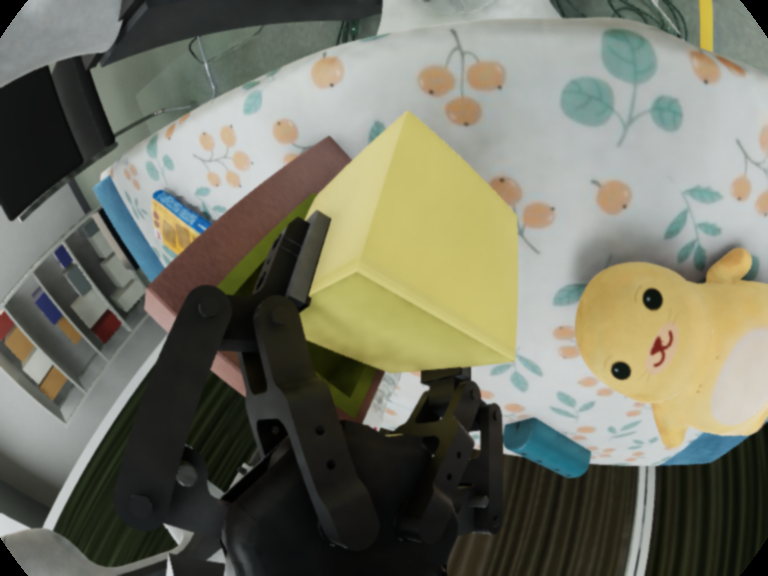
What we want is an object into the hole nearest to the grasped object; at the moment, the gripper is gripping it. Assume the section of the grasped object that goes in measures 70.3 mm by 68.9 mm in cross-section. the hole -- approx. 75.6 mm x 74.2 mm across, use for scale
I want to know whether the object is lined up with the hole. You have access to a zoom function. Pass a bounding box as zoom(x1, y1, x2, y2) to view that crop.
zoom(130, 106, 600, 576)
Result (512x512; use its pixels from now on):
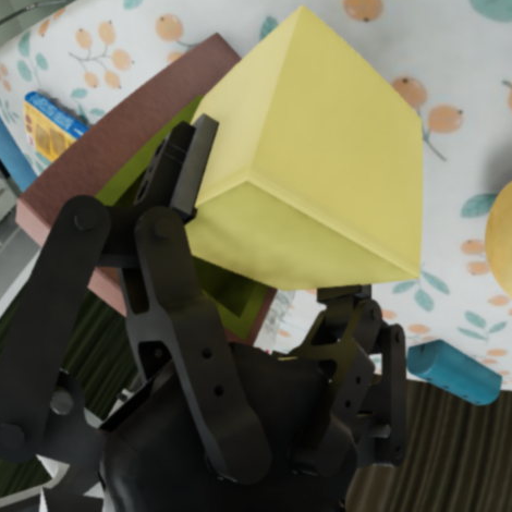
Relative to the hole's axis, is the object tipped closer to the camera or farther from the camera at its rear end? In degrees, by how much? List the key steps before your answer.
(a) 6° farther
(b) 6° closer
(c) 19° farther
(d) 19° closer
Leading end at [240, 194]
50 mm back along its center line: [318, 158]
If it were straight, that would be at [325, 153]
The difference has a component of 8.1 px closer to the camera
At about 1.53 px/mm, that's 8.1 / 1.53 = 5.3 mm
Its rear end leans asin(5.3 / 50) = 6° that way, so its leading end points farther from the camera
So: b
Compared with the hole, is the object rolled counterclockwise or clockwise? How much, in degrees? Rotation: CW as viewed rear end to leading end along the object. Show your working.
Across its leading end, its midline runs from [172, 158] to [296, 224]
Matched to the hole, that would run from [184, 140] to [290, 242]
So it's rolled about 17° counterclockwise
So: 17° counterclockwise
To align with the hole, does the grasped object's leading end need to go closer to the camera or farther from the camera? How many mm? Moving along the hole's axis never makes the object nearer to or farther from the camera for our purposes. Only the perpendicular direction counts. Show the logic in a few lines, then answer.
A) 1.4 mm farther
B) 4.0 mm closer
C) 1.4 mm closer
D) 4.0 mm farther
Leading end at [240, 194], hole at [217, 208]
Gap along the axis ≈ 14.2 mm
Pushed straight in, it lands at [222, 203]
Its miss has a component of 6.5 px farther from the camera
Scale that way ≈ 1.63 px/mm
Offset = 6.5 / 1.63 = 4.0 mm
So: B
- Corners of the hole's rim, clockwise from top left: [201, 109], [292, 206], [239, 318], [109, 209]
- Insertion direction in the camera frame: [-0.68, 0.28, 0.68]
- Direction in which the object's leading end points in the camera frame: [-0.62, 0.24, 0.75]
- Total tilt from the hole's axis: 6°
